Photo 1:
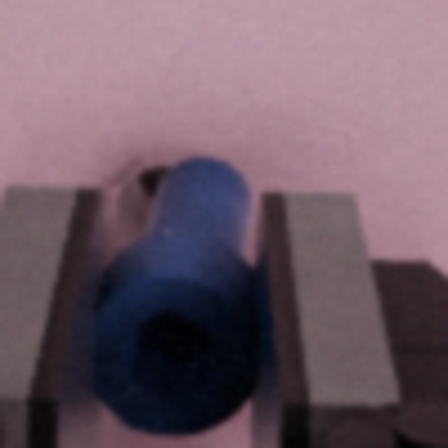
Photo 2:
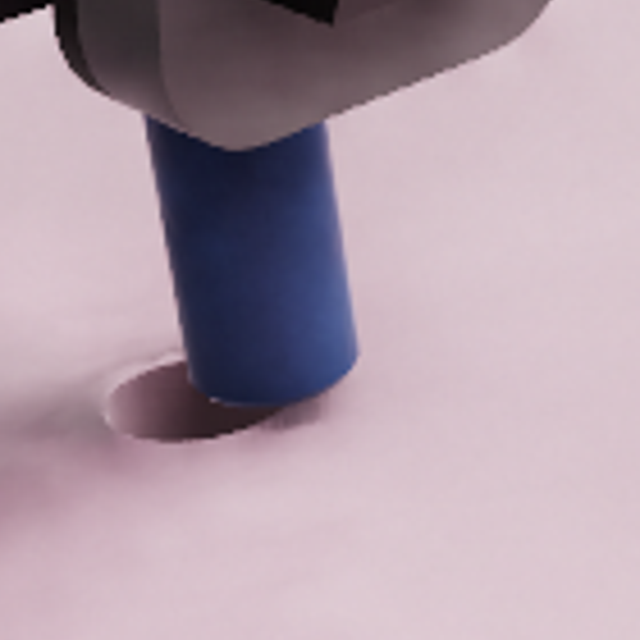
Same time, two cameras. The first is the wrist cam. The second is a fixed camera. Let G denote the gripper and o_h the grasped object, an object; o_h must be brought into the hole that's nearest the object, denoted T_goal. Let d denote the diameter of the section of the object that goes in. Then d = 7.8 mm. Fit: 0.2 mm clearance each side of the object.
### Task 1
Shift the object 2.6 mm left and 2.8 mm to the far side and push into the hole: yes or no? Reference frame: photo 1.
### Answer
No. Swing the object's rear end 2.3° to the near side, pivoting on its leading end. Then make that move, and slide it straight in.
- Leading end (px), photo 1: [204, 199]
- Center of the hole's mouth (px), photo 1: [166, 217]
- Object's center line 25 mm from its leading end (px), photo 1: [173, 347]
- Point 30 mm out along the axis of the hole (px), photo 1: [119, 385]
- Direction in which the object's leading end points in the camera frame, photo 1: [0.07, -0.27, 0.96]
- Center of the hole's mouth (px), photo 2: [197, 395]
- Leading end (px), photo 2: [275, 371]
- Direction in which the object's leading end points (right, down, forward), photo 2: [0.16, 0.85, 0.50]
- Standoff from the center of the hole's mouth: 1.2 mm
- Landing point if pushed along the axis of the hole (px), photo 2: [278, 395]
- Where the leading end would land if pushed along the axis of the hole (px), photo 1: [205, 194]
